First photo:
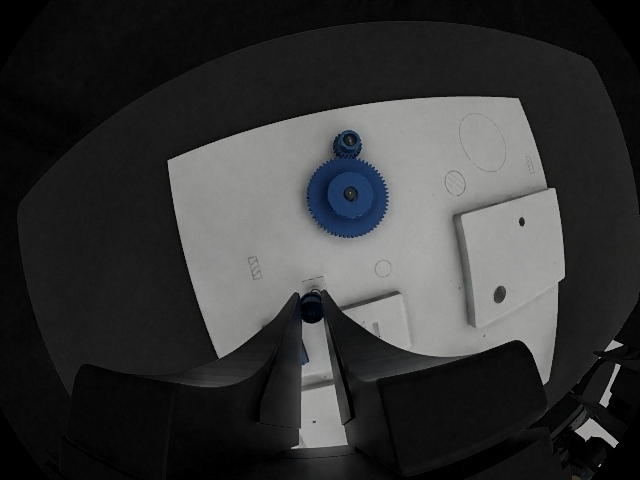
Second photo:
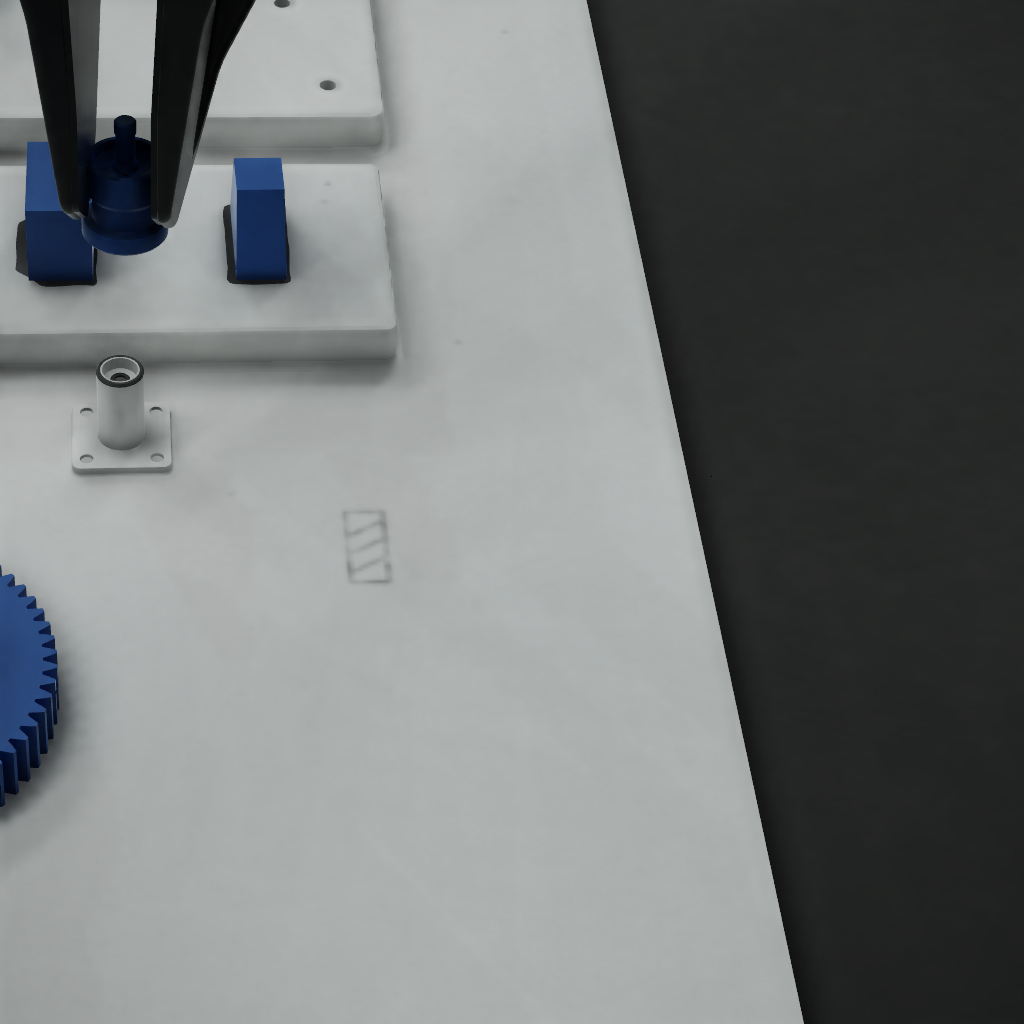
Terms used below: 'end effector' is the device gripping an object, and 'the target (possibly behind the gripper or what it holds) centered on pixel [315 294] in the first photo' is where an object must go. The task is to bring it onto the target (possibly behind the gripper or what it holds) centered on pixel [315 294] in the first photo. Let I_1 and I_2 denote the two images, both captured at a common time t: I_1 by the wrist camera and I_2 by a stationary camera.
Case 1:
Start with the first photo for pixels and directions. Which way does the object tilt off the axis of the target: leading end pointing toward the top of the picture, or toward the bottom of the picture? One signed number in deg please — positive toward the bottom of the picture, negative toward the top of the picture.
-3.6
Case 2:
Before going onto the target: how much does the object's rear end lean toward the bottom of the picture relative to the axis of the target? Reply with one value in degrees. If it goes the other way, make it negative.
3.6
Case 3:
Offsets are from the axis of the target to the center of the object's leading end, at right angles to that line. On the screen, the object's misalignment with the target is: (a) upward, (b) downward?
(a) upward
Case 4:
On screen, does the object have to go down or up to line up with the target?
Down
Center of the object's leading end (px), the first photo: (311, 303)
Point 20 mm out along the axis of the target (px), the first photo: (315, 302)
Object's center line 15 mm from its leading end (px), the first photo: (311, 312)
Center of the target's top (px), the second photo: (119, 369)
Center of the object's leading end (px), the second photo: (125, 232)
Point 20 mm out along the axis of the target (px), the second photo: (117, 280)
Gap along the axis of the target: 33.6 mm
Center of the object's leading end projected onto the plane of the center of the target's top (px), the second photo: (128, 384)
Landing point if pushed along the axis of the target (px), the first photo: (312, 290)
